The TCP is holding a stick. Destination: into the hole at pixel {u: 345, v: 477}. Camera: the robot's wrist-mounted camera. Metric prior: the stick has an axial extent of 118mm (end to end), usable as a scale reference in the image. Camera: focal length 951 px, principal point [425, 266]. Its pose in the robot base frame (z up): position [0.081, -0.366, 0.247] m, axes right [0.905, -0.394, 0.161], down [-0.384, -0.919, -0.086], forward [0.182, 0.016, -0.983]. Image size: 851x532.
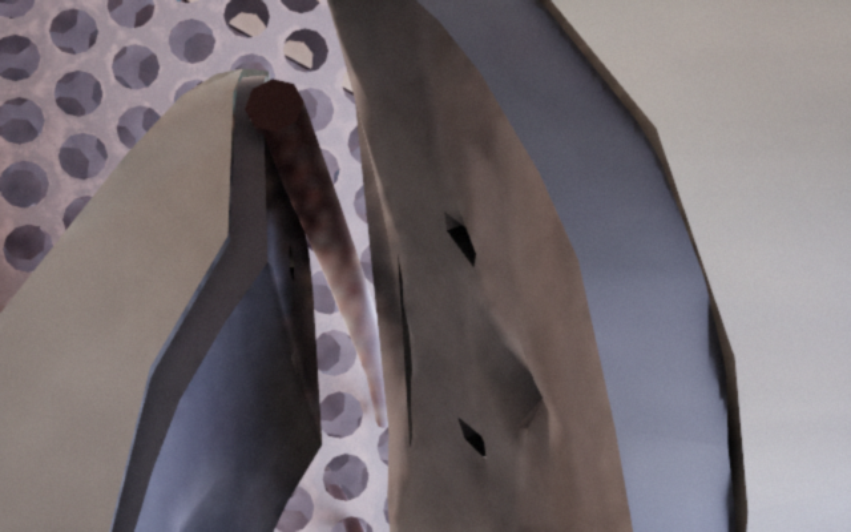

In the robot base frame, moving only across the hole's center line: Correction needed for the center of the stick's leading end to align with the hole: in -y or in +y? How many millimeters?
-y, 6.9 mm
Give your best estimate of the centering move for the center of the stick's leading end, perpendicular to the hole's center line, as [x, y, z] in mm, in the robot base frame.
[-9.7, -6.9, 0.0]
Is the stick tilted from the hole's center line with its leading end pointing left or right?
Right
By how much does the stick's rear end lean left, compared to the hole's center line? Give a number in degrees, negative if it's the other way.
9
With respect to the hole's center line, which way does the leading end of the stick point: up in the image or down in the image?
Down
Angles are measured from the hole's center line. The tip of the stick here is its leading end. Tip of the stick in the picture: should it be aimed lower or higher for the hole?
higher
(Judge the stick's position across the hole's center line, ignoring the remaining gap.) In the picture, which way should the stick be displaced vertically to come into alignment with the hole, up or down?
Down
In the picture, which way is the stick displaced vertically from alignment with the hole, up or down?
Up
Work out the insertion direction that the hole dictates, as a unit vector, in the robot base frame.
[0.00, 0.00, -1.00]
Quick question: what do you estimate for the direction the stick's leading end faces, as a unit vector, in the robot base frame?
[0.07, -0.26, -0.96]
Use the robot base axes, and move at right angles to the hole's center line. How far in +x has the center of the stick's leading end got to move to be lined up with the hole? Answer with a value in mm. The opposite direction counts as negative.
-9.7
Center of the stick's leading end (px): [384, 419]
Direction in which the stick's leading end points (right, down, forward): [0.01, 0.30, 0.96]
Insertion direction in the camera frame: [-0.16, 0.09, 0.98]
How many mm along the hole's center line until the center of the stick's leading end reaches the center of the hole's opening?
Hard to tell when looking along the axis: probably 2 to 20 mm. A side view would settle it.
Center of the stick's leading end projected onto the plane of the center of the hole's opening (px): [381, 417]
